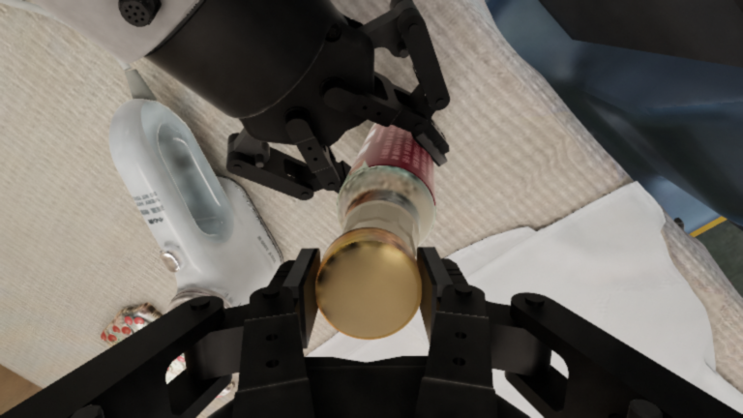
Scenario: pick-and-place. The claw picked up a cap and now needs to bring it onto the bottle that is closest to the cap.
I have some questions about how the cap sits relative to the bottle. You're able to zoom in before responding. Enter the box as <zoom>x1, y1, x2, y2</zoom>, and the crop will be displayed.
<zoom>260, 180, 440, 360</zoom>
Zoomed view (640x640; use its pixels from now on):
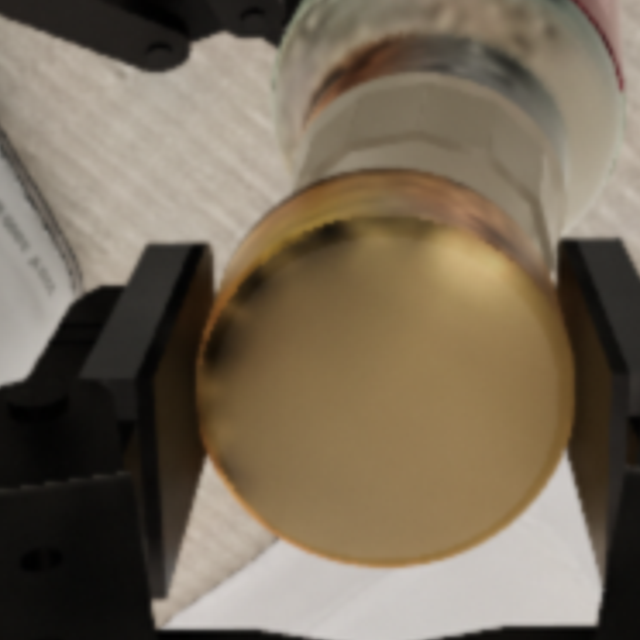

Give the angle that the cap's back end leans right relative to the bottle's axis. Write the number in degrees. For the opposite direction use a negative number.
4

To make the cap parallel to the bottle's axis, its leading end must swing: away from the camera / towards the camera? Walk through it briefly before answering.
If it were straight, the cap would be seen about 37° from end-on
It's seen about 22° from end-on
Its back end leans 37 - 22 = 15° towards the camera, so its leading end points away from the camera
=> Towards

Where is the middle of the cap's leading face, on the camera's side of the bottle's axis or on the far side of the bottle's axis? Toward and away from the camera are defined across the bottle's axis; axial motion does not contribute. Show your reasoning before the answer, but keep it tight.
Leading end at [386, 333], bottle at [415, 252]
Gap along the axis ≈ 14.6 mm
Pushed straight on, it lands at [401, 264]
Its miss has a component of 14.9 px away from the camera
Scale that way ≈ 6.62 px/mm
Offset = 14.9 / 6.62 = 2.3 mm
=> Far side

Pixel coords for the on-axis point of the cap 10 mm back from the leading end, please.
[386, 368]

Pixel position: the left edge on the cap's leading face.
[215, 302]

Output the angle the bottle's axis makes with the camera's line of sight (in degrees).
33

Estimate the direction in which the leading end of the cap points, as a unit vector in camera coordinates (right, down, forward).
[0.00, -0.22, 0.98]

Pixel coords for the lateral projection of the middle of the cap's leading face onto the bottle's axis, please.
[401, 320]
